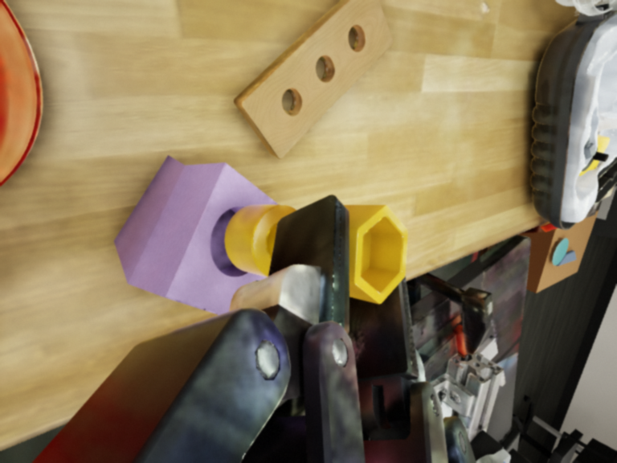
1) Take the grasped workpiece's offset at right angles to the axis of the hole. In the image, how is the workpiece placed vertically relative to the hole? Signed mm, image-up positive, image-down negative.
+2 mm

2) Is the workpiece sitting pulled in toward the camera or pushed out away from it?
Pushed out away from the camera, 2 mm.

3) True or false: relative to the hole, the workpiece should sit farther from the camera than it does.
False

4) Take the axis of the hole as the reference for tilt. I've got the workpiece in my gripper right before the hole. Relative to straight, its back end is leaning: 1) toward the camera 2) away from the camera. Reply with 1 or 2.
1
